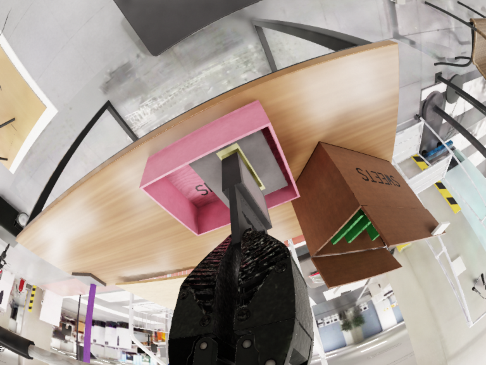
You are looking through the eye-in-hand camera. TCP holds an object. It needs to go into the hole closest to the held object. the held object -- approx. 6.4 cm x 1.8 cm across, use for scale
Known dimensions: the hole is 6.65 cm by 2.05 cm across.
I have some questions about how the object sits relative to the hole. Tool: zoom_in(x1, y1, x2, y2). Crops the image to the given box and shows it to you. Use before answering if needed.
zoom_in(150, 110, 300, 260)
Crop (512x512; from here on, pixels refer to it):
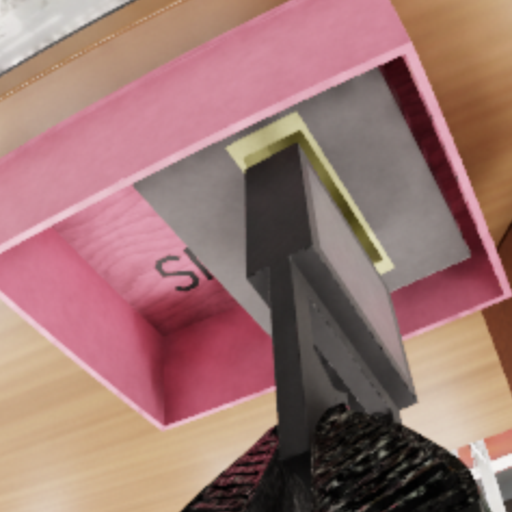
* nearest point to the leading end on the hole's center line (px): (323, 240)
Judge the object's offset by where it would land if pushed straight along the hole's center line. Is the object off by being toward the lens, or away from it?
Toward the lens, 3 mm.
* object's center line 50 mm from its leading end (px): (339, 342)
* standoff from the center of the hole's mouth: 13 mm
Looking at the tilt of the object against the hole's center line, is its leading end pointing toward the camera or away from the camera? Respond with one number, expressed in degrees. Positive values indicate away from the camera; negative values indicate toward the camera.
+9.5
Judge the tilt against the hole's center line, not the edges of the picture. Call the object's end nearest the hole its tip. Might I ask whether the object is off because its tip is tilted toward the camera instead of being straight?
No
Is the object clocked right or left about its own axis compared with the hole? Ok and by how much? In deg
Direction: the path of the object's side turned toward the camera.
left, 0.9°
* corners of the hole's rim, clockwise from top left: (240, 158), (300, 129), (383, 260), (332, 282)
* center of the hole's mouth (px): (318, 213)
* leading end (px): (321, 233)
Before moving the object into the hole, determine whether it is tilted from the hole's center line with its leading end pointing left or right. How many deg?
right, 1.4°
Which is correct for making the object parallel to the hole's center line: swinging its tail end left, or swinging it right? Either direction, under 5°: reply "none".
none
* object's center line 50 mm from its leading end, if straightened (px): (348, 361)
